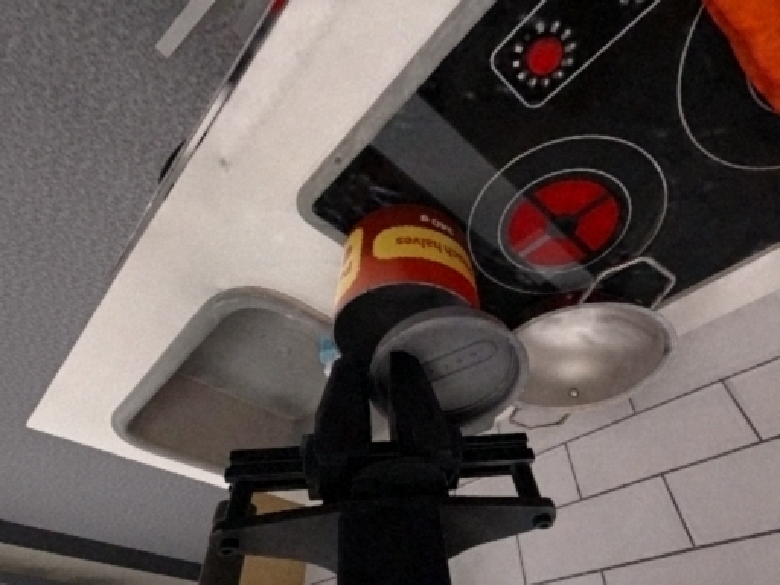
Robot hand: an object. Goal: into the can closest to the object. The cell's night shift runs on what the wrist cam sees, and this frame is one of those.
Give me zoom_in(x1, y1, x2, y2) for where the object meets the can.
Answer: zoom_in(250, 160, 610, 520)
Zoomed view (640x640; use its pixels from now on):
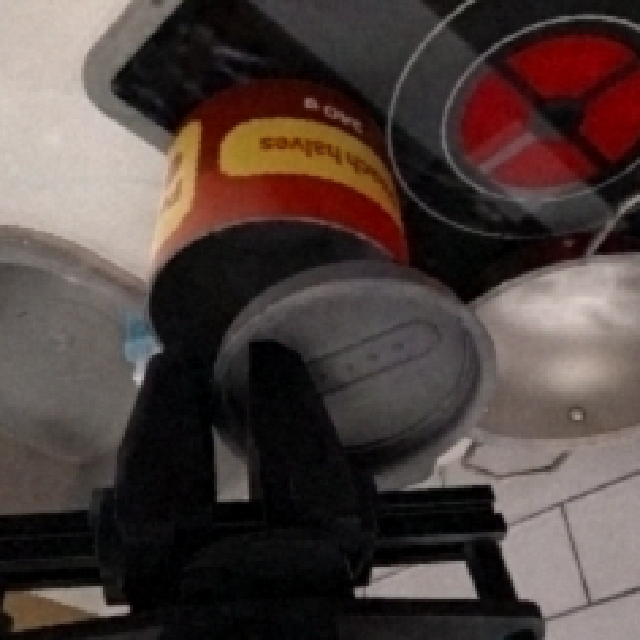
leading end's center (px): [345, 363]
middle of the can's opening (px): [279, 315]
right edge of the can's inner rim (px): [412, 309]
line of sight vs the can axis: 50°
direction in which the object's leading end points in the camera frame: [-0.08, -0.56, 0.82]
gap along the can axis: 9 mm
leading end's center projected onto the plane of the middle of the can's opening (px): [342, 332]
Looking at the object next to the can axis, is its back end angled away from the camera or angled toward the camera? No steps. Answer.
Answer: toward
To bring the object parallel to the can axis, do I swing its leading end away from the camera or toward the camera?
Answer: toward
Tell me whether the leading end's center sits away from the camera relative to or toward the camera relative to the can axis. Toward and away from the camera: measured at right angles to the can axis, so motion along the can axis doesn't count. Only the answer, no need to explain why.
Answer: away
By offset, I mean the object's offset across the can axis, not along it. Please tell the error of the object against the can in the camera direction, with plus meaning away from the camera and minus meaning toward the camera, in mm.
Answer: +8 mm
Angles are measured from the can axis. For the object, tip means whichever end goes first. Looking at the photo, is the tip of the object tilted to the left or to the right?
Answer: To the left.
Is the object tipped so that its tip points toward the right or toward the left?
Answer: Its tip points toward the left.
